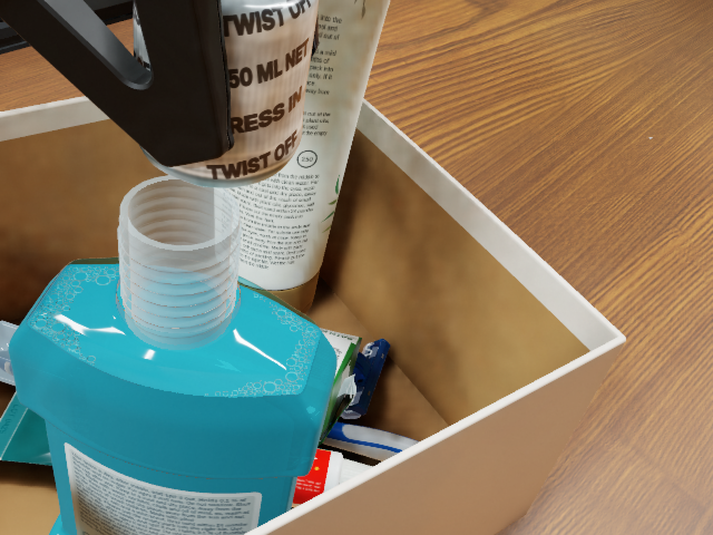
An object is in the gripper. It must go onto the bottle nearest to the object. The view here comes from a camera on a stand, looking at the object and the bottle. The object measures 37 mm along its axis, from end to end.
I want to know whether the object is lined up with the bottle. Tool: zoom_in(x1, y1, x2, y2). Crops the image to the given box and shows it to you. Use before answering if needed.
zoom_in(60, 10, 400, 350)
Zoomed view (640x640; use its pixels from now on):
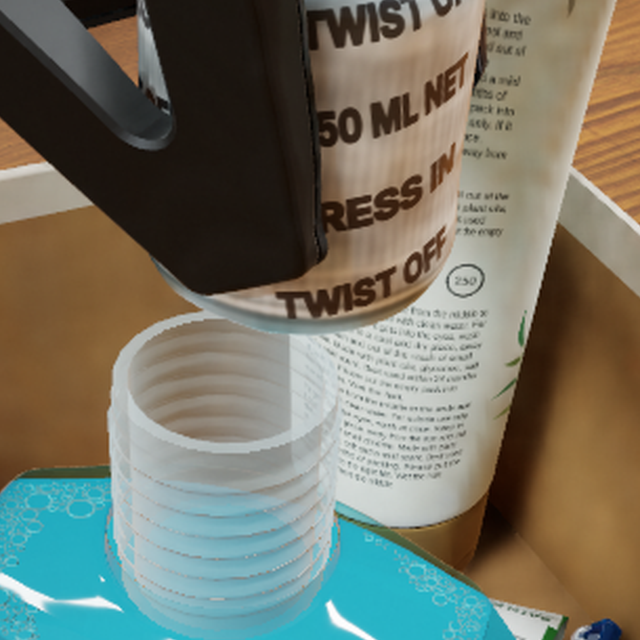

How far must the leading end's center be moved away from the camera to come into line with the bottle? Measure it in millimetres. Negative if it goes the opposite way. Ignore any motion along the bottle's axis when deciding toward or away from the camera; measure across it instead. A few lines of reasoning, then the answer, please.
Leading end at (295, 248), bottle at (227, 377)
Gap along the axis ≈ 11.3 mm
Pushed straight on, it lands at (290, 332)
Its miss has a component of 48.4 px further from the camera
Scale that way ≈ 5.8 px/mm
Offset = 48.4 / 5.8 = 8.3 mm
So: -8.3

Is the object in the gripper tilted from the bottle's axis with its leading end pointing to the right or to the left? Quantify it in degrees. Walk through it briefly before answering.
Leading end at (295, 248)
20 mm back along its center line: (308, 79)
If it were straight, that would be at (304, 77)
The difference has a component of 4.0 px to the right
At about 10.46 px/mm, that's 4.0 / 10.46 = 0.4 mm
Its tail end leans asin(0.4 / 20) = 1° that way, so its leading end points to the left
So: 1 degree left

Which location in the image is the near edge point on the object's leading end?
(293, 341)

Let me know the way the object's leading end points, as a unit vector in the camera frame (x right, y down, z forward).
[-0.18, 0.71, 0.68]

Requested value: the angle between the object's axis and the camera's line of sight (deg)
54
